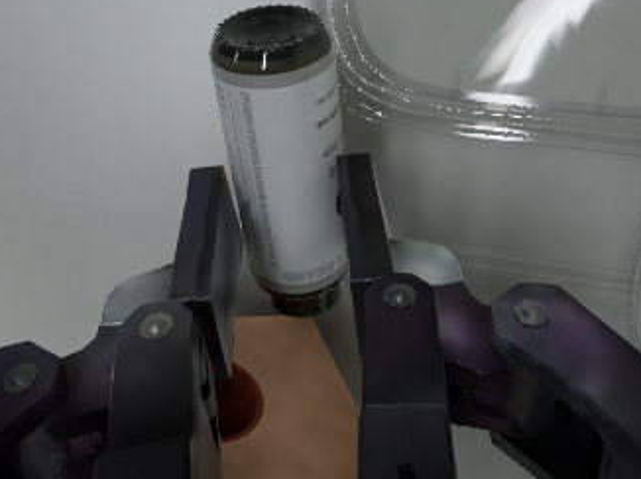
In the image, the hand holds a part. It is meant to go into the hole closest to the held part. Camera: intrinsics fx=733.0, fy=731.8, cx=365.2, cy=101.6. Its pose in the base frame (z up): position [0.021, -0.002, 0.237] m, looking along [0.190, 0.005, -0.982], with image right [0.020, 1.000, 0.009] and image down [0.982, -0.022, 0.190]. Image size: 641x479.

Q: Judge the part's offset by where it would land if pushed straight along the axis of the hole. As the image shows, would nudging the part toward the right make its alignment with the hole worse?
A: Yes

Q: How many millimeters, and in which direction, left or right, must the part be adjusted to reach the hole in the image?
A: 12.4 mm, left

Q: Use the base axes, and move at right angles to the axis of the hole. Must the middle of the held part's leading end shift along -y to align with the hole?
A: Yes

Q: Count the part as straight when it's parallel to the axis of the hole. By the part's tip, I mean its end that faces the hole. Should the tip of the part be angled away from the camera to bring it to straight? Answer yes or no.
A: no

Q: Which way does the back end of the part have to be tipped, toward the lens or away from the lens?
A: Away from the lens

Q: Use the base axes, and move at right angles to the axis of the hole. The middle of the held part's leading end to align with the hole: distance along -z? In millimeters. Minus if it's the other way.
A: -3.3

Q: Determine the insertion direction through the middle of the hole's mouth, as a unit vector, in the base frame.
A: [0.91, -0.36, -0.20]

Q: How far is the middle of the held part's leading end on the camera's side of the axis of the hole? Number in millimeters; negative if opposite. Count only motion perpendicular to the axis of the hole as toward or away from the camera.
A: -4.1

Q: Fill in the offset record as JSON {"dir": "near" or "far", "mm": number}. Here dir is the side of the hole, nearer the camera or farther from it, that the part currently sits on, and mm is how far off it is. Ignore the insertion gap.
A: {"dir": "far", "mm": 4.1}

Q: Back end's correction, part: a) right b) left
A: a

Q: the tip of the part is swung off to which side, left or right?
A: right
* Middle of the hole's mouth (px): [210, 396]
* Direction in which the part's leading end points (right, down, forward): [0.06, 0.85, 0.53]
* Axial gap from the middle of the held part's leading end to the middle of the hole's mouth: 38.1 mm
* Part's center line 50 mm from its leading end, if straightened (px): [377, 109]
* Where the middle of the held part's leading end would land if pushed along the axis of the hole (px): [260, 401]
